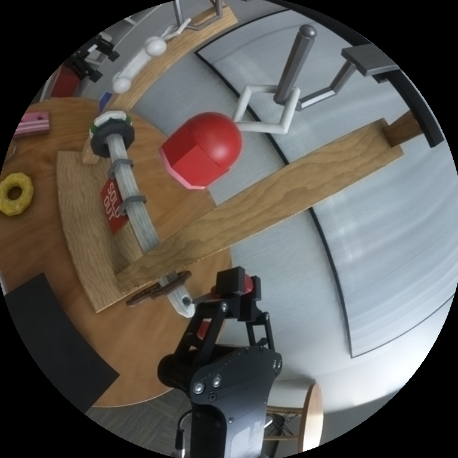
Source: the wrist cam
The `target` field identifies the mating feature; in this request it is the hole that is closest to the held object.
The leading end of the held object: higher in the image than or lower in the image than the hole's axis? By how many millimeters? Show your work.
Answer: Leading end at (192, 302), hole at (186, 300)
Gap along the axis ≈ 4.6 mm
Pushed straight in, it lands at (189, 303)
Its miss has a component of 3.3 px toward the bottom of the picture
Scale that way ≈ 1.13 px/mm
Offset = 3.3 / 1.13 = 2.9 mm
Final answer: Lower, 2.9 mm
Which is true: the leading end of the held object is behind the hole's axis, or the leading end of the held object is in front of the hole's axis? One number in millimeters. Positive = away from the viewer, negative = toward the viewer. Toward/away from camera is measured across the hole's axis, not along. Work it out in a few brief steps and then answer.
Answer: Leading end at (192, 302), hole at (186, 300)
Gap along the axis ≈ 4.6 mm
Pushed straight in, it lands at (189, 303)
Its miss has a component of 1.9 px away from the viewer
Scale that way ≈ 0.84 px/mm
Offset = 1.9 / 0.84 = 2.3 mm
Final answer: 2.3
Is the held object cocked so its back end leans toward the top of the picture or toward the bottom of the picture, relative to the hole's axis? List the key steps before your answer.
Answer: Leading end at (192, 302)
50 mm back along its center line: (241, 284)
If it were straight, that would be at (242, 290)
The difference has a component of 5.8 px toward the top of the picture
At about 1.43 px/mm, that's 5.8 / 1.43 = 4.1 mm
Its back end leans asin(4.1 / 50) = 5° that way, so its leading end points toward the bottom of the picture
Final answer: Up
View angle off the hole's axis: 42°
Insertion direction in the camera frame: [-0.80, 0.42, 0.42]
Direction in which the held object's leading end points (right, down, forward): [-0.79, 0.49, 0.38]
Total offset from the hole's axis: 3.7 mm
